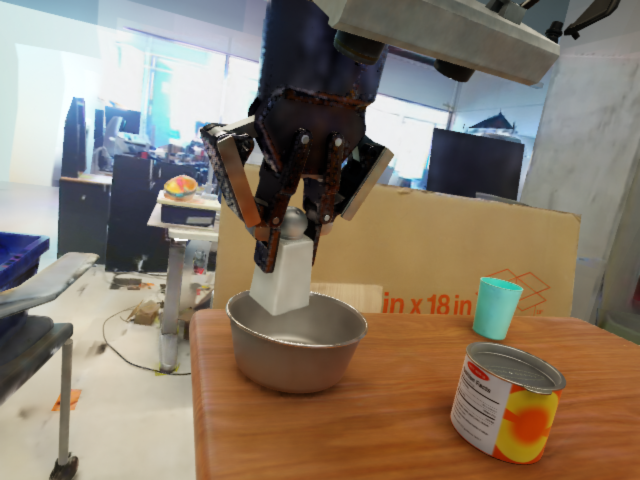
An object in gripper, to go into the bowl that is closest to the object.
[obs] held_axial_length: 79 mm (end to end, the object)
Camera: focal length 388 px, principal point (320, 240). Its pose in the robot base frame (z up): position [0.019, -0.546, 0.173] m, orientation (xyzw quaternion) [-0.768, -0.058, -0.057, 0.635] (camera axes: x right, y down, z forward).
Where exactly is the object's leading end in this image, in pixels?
(278, 300)
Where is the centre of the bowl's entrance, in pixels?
(298, 311)
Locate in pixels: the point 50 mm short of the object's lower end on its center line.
(287, 243)
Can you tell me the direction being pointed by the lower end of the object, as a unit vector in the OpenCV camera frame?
[-0.16, 0.92, 0.36]
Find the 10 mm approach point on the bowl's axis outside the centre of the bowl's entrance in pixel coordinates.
(300, 300)
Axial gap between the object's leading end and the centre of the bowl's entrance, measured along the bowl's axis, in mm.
11.5 mm
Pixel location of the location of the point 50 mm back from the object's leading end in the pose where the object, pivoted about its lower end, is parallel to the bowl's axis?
(287, 240)
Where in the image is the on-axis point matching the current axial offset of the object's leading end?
(300, 298)
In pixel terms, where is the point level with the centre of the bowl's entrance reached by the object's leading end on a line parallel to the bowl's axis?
(276, 313)
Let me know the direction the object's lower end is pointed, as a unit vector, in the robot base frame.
[-0.01, 0.18, -0.98]
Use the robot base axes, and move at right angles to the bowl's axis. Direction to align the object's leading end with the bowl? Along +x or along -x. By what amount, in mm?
+x, 16.8 mm
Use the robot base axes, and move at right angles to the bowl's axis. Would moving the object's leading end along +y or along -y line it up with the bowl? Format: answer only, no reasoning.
+y
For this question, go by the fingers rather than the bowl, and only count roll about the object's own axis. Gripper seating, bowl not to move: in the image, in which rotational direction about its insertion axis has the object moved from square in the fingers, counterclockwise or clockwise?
Counterclockwise
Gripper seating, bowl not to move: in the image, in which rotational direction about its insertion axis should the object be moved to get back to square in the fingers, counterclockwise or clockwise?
Clockwise
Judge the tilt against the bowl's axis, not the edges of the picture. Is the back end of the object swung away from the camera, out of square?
No
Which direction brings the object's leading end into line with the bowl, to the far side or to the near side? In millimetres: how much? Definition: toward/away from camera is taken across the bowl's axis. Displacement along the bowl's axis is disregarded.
Can't tell exactly from this view: somewhere between 9.0 mm to the far side and 19.0 mm to the far side. I'd look again from closer, or from another side.
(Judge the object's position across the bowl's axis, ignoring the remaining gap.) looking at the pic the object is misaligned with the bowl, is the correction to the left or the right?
to the right
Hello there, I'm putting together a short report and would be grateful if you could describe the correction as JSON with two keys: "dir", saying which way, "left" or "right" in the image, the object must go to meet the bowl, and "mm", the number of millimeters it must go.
{"dir": "right", "mm": 17.3}
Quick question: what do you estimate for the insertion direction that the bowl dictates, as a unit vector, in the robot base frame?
[0.00, 0.00, -1.00]
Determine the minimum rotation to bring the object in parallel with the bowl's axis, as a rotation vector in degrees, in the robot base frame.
[-10, 0, 0]
